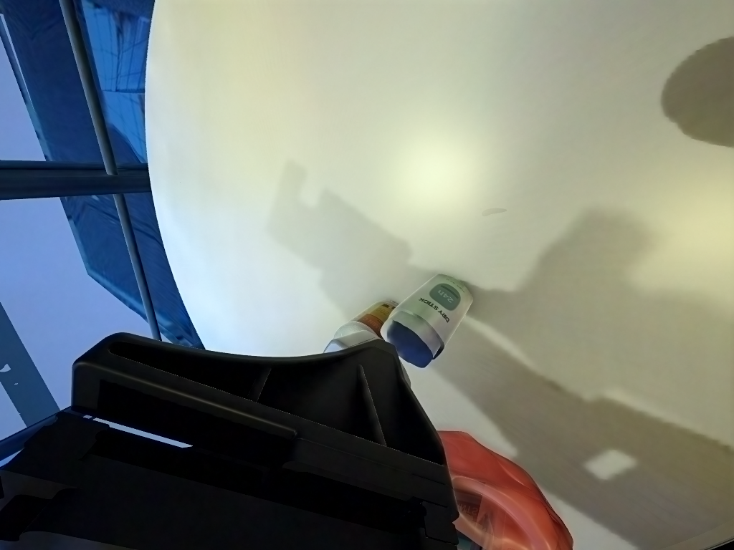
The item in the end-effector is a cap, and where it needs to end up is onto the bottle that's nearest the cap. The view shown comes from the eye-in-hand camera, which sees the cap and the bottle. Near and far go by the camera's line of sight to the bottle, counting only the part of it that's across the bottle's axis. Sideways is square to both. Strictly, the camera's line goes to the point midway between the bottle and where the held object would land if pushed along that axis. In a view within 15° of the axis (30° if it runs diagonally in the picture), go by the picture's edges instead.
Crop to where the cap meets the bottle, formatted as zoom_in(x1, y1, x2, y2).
zoom_in(280, 290, 450, 460)
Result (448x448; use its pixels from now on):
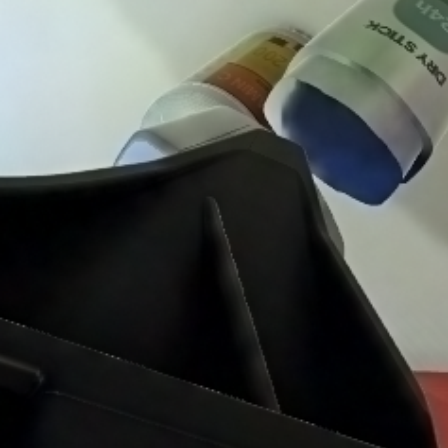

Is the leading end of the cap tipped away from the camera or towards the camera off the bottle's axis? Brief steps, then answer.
Leading end at x=259, y=198
10 mm back along its center line: x=232, y=211
If it were straight, that would be at x=235, y=223
The difference has a component of 4.3 px towards the camera
At about 3.12 px/mm, that's 4.3 / 3.12 = 1.4 mm
Its tail end leans asin(1.4 / 10) = 8° that way, so its leading end points away from the camera
So: Away

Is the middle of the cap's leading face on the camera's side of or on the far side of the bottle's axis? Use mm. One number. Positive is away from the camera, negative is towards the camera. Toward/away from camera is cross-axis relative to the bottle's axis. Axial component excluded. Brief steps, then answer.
Leading end at x=259, y=198, bottle at x=329, y=141
Gap along the axis ≈ 32.0 mm
Pushed straight on, it lands at x=321, y=131
Its miss has a component of 2.0 px towards the camera
Scale that way ≈ 2.93 px/mm
Offset = 2.0 / 2.93 = 0.7 mm
So: -0.7

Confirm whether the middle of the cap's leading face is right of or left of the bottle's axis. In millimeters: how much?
3.2 mm left
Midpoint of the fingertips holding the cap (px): x=239, y=189
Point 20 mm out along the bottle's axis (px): x=293, y=181
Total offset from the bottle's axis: 3.2 mm
